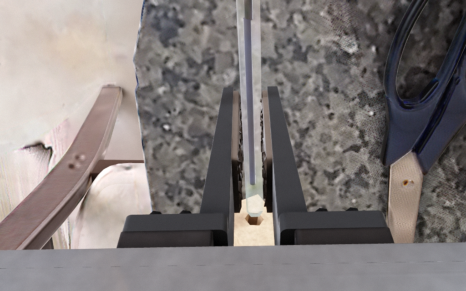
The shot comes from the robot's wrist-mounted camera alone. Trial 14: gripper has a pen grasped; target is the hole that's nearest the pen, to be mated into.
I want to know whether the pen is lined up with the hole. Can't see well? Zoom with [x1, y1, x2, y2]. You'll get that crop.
[210, 160, 310, 260]
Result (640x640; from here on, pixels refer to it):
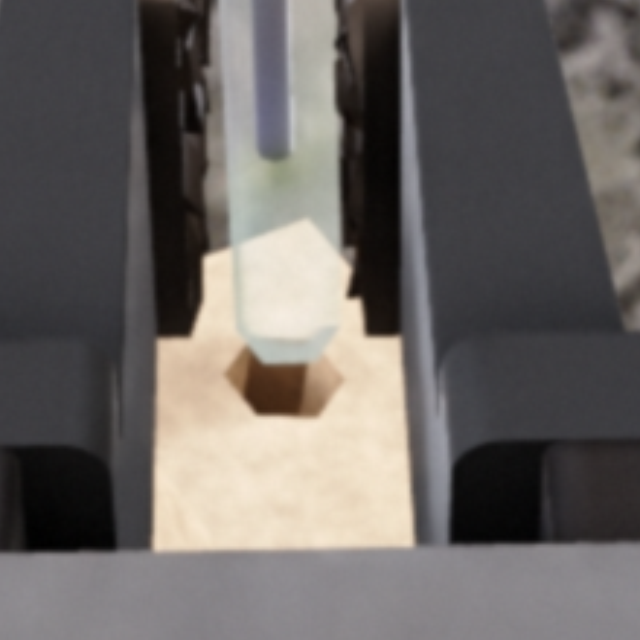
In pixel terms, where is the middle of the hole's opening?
(284, 376)
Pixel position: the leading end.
(288, 328)
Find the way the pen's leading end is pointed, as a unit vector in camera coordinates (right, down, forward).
[0.05, 0.74, 0.67]
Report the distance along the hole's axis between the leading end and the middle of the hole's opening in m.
0.004 m
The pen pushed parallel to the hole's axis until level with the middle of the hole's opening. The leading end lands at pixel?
(283, 362)
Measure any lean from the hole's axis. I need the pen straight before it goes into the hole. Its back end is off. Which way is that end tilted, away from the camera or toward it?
Toward the camera.
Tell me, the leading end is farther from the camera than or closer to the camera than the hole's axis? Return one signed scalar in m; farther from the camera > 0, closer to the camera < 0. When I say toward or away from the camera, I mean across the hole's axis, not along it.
0.001
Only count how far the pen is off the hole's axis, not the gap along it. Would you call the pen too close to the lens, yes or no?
No
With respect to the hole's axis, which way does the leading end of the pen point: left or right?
right
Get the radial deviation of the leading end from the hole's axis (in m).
0.002
